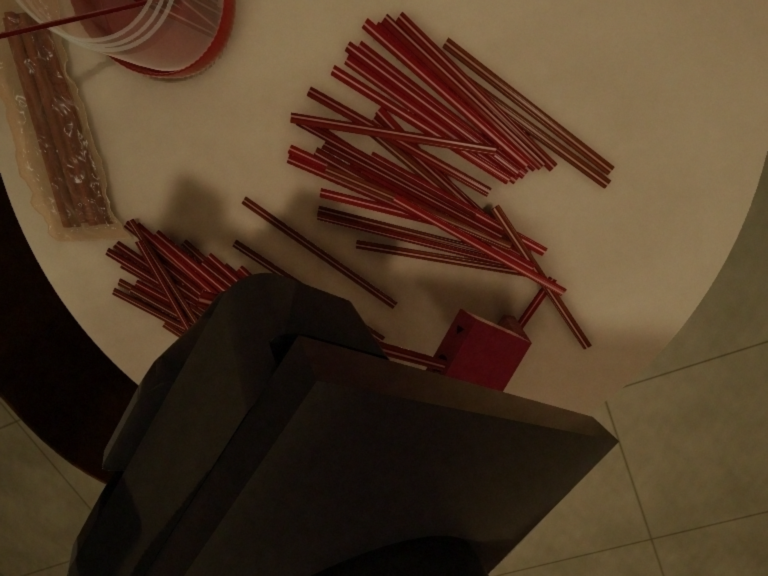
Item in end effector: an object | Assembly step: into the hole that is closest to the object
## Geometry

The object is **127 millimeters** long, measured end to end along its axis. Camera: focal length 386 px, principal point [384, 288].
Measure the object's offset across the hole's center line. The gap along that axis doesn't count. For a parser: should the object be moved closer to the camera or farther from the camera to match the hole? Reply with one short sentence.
It should be moved farther from the camera.

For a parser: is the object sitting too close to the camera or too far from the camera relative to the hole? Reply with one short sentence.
It is too close to the camera.
